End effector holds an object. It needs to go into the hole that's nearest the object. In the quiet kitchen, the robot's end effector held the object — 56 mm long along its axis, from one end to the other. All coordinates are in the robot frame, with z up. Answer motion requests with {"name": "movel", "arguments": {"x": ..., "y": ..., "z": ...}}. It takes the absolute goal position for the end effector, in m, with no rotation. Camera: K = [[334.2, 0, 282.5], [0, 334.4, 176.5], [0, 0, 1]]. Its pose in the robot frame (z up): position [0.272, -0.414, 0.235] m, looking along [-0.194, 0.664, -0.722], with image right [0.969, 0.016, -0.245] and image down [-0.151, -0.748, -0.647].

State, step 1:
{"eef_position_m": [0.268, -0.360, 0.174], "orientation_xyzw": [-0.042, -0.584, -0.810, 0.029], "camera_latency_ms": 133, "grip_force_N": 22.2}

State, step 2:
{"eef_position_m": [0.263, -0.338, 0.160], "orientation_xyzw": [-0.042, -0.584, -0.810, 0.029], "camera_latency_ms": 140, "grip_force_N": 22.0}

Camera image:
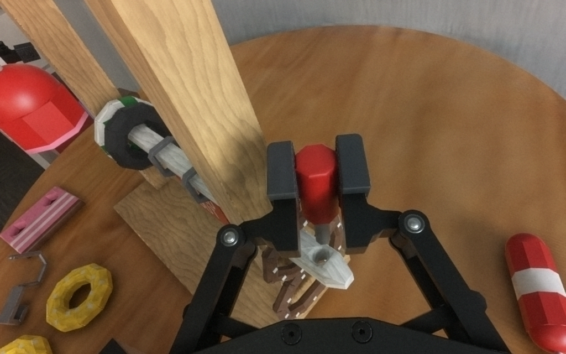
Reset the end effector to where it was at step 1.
{"name": "movel", "arguments": {"x": 0.268, "y": -0.360, "z": 0.174}}
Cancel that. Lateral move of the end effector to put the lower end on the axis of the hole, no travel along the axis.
{"name": "movel", "arguments": {"x": 0.259, "y": -0.338, "z": 0.160}}
